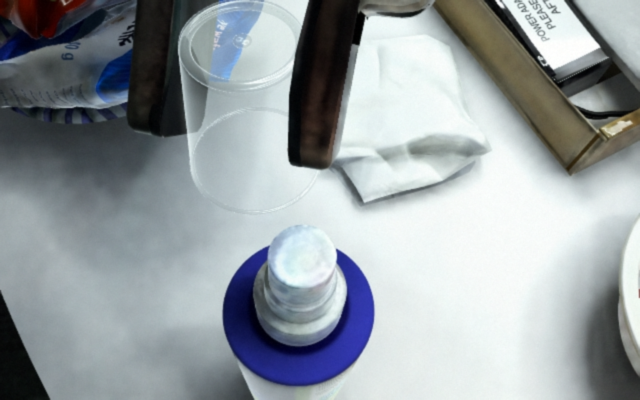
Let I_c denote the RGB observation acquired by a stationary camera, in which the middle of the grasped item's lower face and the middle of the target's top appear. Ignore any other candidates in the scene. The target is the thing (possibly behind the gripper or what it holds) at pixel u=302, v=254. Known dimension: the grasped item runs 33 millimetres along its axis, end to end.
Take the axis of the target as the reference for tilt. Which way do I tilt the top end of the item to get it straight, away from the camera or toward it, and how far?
Toward the camera, 6 degrees
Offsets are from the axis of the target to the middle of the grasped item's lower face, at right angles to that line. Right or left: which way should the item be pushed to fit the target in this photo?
It should be pushed to the right.
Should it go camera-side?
Yes.
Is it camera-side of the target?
No.
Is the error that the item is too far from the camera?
Yes
